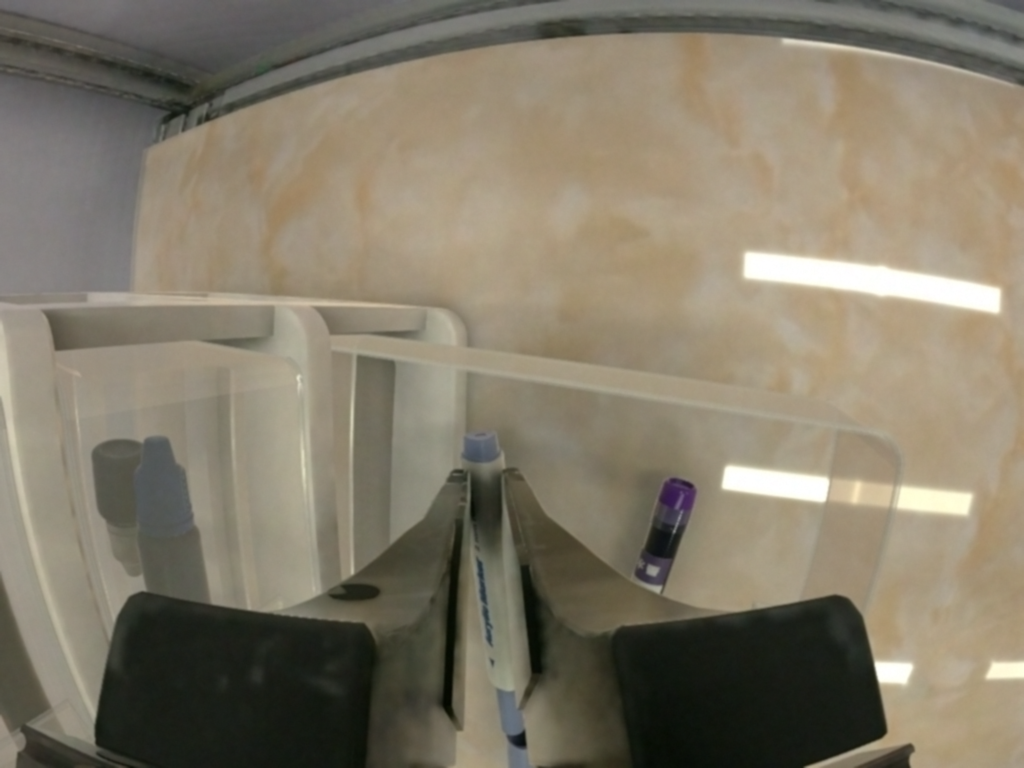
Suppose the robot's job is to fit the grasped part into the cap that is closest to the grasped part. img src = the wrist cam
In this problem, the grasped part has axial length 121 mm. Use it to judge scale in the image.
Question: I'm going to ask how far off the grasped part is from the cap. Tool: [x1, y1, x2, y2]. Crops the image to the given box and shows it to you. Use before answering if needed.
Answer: [470, 640, 590, 760]
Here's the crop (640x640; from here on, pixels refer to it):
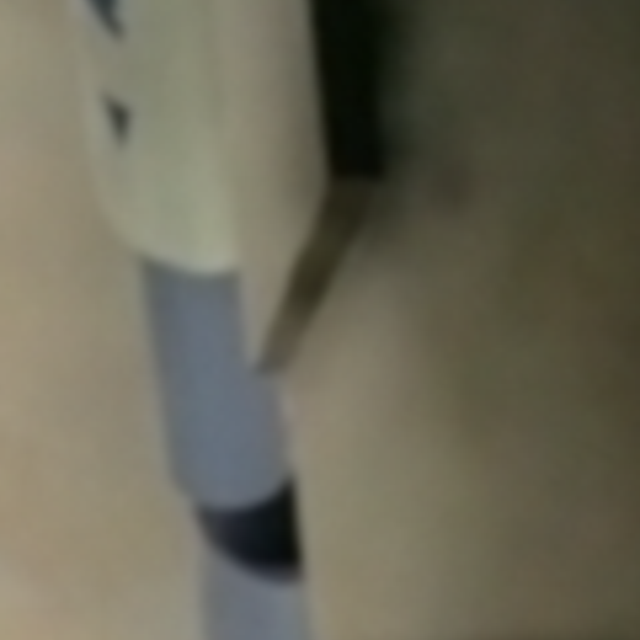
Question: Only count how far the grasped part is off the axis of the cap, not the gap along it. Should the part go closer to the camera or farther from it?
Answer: Closer
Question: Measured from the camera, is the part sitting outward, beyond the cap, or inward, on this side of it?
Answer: Outward
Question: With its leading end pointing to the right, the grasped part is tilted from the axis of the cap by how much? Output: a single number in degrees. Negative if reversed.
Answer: 3
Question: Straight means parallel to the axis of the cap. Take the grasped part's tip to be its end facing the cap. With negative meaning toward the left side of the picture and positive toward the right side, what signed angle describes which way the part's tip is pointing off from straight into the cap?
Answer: +3°
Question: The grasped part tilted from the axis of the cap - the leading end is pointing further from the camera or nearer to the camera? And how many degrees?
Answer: 5 deg further
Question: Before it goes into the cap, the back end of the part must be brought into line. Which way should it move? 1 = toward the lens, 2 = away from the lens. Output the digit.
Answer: 2
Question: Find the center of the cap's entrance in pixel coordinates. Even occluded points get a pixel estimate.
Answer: (281, 521)
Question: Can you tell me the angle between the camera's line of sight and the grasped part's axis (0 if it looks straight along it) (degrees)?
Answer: 40
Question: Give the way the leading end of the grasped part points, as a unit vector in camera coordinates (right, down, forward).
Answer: [0.08, 0.98, 0.20]
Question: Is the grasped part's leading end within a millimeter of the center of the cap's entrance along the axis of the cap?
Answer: No
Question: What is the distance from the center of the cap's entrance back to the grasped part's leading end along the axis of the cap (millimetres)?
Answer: 4
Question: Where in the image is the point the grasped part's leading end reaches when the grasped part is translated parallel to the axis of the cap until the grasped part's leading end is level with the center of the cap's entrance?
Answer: (230, 501)
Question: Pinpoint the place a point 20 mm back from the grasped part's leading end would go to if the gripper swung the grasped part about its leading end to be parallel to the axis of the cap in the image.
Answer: (222, 267)
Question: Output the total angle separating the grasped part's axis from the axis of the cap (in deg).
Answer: 6
